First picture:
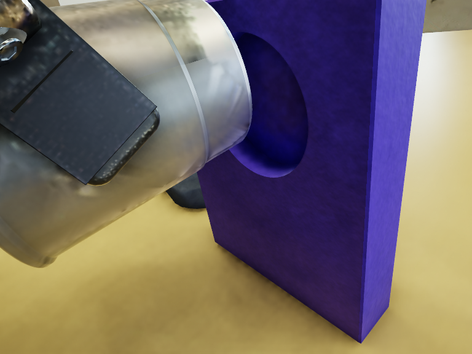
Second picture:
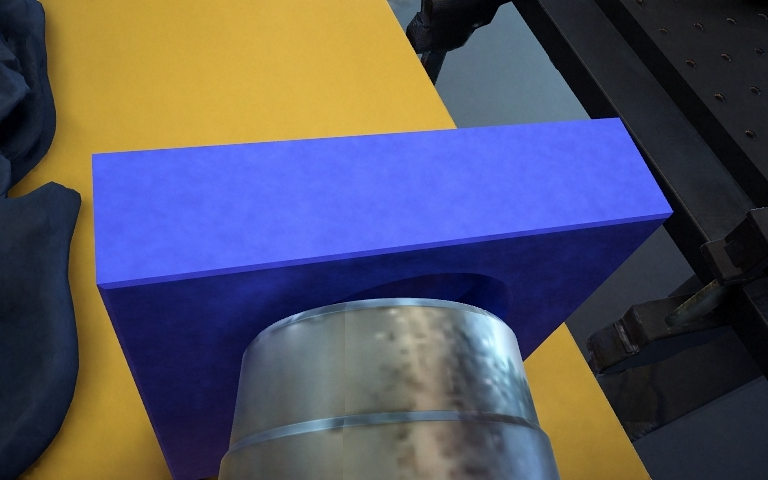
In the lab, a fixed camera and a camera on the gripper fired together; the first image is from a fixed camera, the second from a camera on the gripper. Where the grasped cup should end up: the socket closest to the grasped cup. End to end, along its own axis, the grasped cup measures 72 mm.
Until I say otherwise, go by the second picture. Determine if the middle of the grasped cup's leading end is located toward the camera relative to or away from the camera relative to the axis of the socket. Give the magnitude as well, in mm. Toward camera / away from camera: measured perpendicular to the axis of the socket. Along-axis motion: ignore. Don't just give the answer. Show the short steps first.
The second picture: leading end at [379, 347], socket at [394, 336]
The first picture: leading end at [213, 74], socket at [250, 111]
Let g be the gap along the axis, d the offset away from the second picture's camera, and s the offset to the right in the second picture
s ≈ -3.4 mm
In the second picture it looks 1.1 mm out along the axis: 0.94 g + 0.34 d = 1.1
In the first picture it looks -16.6 mm across the axis (down is positive): 0.99 d + 0.13 s = -16.6
Solving: g = 7.1 mm, d = -16.3 mm
Final answer: 16.3 mm toward

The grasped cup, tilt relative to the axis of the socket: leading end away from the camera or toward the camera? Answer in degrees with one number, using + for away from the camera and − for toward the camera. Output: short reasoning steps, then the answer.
If it were straight, the grasped cup would be seen about 70° from end-on
It's seen about 72° from end-on
Its rear end leans 72 - 70 = 2° away from the camera, so its leading end points toward the camera
Final answer: -2

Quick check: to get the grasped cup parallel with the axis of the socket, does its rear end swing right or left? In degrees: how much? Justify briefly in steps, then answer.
Leading end at [379, 347]
20 mm back along its center line: [386, 463]
If it were straight, that would be at [409, 459]
The difference has a component of 23.1 px left
At about 6.06 px/mm, that's 23.1 / 6.06 = 3.8 mm
Its rear end leans asin(3.8 / 20) = 11° that way, so its leading end points right
Final answer: 11° right
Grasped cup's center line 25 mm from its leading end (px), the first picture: [146, 101]
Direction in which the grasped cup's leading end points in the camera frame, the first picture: [0.83, -0.45, 0.34]
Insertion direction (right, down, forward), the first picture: [0.74, -0.44, 0.51]
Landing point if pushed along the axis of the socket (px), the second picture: [370, 312]
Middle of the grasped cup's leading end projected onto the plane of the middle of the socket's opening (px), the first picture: [229, 69]
